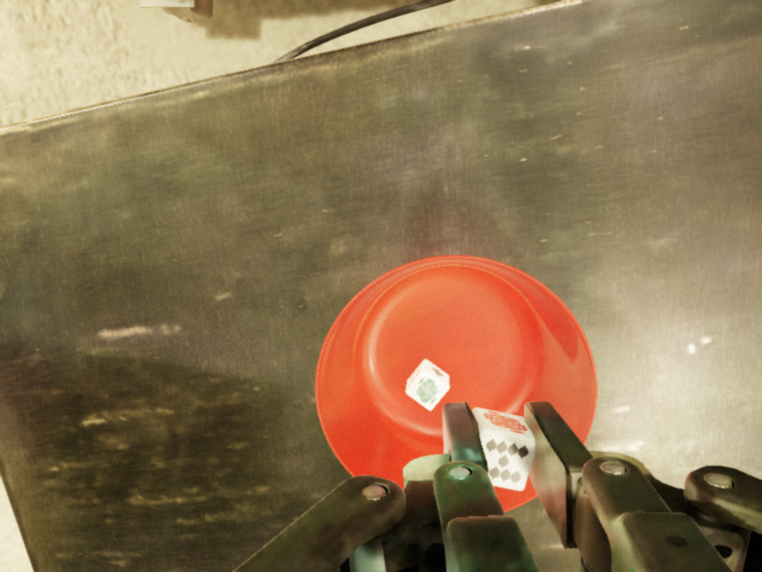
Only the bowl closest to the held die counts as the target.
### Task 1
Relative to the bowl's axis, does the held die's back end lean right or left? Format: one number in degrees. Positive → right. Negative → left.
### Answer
+6
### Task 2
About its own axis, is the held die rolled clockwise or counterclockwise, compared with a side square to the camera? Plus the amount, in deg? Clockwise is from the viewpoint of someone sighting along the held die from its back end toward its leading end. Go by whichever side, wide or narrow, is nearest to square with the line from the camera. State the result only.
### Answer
clockwise, 35°
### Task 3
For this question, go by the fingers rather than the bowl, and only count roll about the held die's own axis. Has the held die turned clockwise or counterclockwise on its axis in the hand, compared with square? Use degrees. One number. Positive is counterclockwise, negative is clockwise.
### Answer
-14
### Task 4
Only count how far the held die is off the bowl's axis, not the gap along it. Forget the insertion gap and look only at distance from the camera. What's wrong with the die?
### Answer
Too close to the camera.
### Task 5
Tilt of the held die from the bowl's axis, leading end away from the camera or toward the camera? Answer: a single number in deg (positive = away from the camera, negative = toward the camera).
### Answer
+1
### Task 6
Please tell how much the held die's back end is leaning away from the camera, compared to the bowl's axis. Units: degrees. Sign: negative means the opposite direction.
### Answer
-1
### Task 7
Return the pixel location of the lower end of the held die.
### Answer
(492, 435)
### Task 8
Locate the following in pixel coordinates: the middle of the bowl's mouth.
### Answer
(451, 394)
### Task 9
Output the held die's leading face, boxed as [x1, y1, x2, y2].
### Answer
[459, 404, 525, 465]
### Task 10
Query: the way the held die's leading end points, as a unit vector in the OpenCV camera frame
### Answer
[0.01, -0.19, 0.98]
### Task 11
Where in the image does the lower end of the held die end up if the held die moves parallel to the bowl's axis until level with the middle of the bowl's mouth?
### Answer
(478, 354)
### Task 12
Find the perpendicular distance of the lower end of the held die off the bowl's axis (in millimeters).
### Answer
21 mm
